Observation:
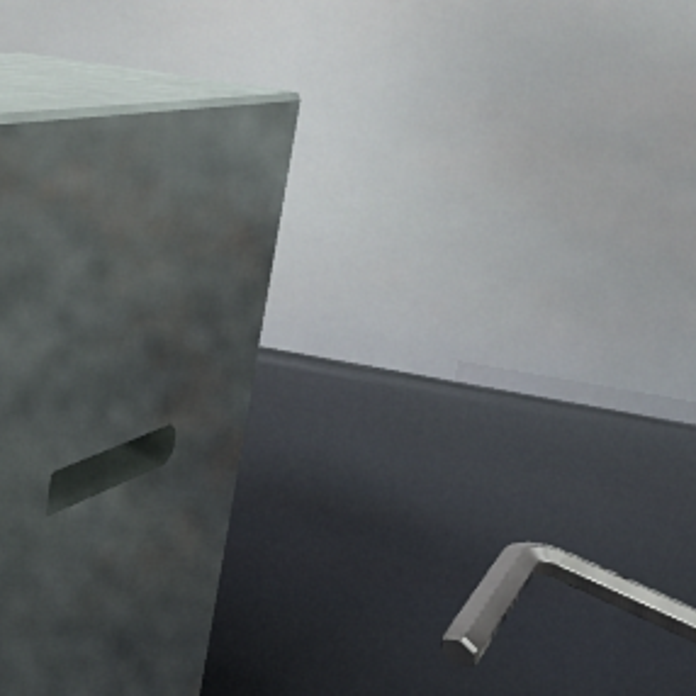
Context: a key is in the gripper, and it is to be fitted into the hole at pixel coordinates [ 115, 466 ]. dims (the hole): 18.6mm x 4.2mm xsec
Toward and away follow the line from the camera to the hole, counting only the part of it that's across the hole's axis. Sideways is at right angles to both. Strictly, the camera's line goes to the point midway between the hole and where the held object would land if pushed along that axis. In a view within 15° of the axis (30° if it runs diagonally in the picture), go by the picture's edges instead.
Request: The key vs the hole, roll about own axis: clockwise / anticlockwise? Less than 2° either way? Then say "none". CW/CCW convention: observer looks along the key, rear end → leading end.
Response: Anticlockwise

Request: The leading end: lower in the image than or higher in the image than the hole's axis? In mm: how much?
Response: Higher, 4.4 mm

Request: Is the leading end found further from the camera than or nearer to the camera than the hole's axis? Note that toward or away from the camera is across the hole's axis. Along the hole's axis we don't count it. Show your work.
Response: Leading end at [478, 588], hole at [115, 466]
Gap along the axis ≈ 24.4 mm
Pushed straight in, it lands at [197, 455]
Its miss has a component of 71.1 px further from the camera
Scale that way ≈ 5.24 px/mm
Offset = 71.1 / 5.24 = 13.6 mm
=> Further

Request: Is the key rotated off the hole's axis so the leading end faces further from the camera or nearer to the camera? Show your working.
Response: If it were straight, the key would be seen about 78° from end-on
It's seen about 83° from end-on
Its rear end leans 83 - 78 = 5° further from the camera, so its leading end points nearer to the camera
=> Nearer
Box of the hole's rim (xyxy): [45, 421, 177, 517]
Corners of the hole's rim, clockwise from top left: [51, 472], [177, 421], [171, 461], [45, 517]
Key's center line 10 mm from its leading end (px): [638, 666]
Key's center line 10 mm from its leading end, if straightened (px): [638, 663]
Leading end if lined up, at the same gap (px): [409, 619]
